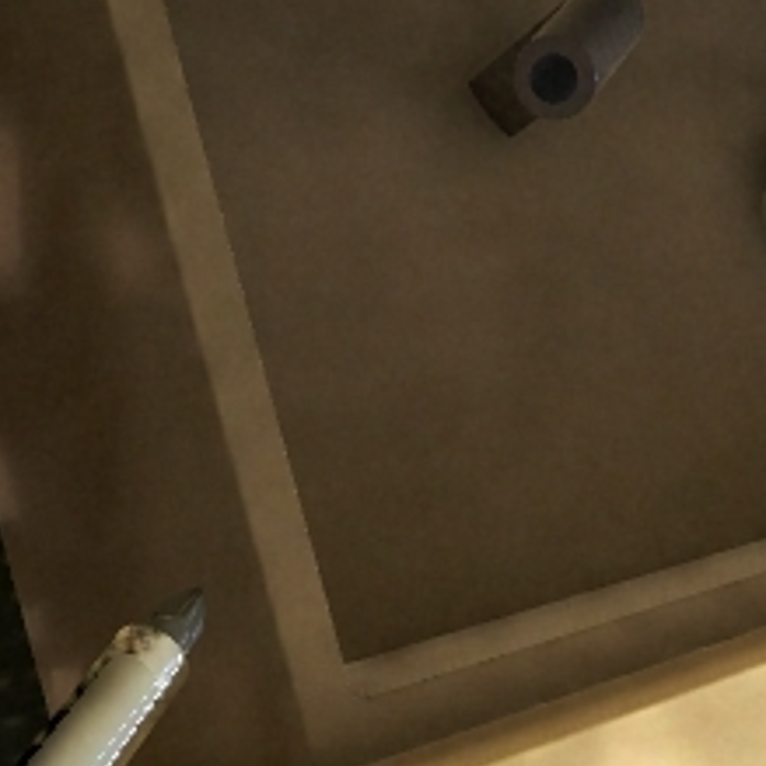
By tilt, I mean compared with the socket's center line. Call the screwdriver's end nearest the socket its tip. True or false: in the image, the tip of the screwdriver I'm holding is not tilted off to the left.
False

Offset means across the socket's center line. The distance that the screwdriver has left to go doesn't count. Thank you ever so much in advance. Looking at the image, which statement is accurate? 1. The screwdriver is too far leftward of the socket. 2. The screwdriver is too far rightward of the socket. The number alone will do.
2

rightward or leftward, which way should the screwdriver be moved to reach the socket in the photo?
leftward

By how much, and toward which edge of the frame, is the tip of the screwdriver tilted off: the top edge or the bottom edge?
3° toward the bottom edge
